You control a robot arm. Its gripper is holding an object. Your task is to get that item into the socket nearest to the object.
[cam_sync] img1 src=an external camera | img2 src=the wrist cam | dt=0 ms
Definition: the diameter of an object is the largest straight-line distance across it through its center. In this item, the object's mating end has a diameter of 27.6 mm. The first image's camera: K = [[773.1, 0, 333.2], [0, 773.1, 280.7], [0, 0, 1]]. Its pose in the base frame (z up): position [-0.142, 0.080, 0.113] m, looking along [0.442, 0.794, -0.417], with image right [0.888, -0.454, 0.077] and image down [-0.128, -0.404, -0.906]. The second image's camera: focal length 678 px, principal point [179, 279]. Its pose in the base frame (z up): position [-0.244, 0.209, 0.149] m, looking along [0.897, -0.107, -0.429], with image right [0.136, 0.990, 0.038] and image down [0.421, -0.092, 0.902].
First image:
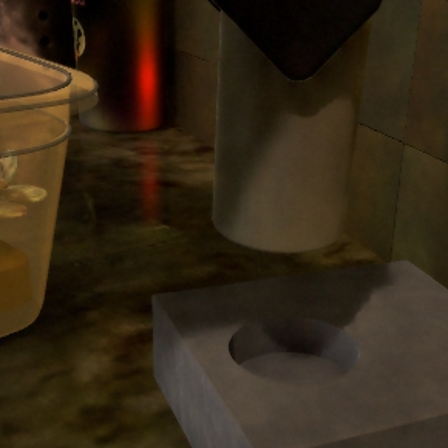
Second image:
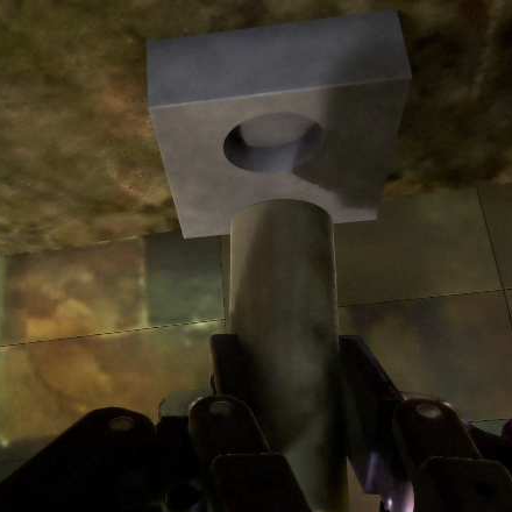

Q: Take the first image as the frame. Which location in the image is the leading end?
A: [278, 224]
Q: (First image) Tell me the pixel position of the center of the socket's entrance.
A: [294, 347]
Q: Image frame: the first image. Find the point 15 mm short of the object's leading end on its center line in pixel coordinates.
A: [284, 156]
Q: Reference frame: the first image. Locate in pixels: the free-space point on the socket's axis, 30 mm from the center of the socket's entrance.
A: [302, 225]
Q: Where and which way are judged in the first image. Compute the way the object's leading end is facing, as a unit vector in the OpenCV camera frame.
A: [-0.11, 0.87, 0.48]
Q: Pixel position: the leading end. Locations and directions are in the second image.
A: [281, 223]
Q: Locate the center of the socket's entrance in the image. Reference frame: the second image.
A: [273, 144]
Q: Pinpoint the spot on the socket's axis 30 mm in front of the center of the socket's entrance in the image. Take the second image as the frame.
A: [283, 230]
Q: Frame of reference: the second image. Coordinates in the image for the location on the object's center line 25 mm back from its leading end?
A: [283, 307]
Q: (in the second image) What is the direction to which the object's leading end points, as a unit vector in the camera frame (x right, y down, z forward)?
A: [0.05, -0.90, 0.42]
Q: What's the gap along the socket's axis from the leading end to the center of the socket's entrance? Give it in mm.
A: 31.0 mm
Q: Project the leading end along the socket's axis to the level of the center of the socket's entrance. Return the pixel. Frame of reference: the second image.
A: [270, 132]
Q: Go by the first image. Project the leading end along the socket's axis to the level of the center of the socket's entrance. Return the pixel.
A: [271, 353]
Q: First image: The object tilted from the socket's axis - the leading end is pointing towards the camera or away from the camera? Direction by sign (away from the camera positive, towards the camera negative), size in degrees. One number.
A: +4
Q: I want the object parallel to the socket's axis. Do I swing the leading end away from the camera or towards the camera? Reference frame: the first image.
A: Towards
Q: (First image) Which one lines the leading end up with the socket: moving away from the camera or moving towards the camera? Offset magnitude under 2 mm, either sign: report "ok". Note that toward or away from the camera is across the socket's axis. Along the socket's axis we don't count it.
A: Away
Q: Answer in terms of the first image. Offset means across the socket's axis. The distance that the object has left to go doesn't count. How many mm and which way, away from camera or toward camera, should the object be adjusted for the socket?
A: 3.2 mm away from the camera.
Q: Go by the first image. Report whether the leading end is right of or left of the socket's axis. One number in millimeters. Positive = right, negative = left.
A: -5.1
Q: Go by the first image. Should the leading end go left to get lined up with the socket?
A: No
